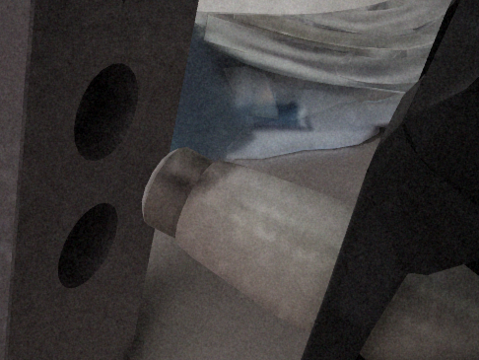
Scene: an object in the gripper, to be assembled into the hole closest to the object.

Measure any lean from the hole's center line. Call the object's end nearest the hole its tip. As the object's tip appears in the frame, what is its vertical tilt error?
Tip tilted up

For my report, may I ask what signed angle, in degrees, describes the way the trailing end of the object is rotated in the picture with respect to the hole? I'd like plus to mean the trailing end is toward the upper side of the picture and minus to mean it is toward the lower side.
-3°

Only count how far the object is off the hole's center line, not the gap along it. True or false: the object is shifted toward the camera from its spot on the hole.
True

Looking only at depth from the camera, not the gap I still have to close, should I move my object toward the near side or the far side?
Toward the far side.

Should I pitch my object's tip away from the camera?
Yes.

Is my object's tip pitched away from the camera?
No.

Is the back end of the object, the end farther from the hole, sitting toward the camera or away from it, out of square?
Away from it

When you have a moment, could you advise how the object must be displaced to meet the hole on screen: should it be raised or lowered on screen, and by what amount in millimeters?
Raised, 12.0 mm
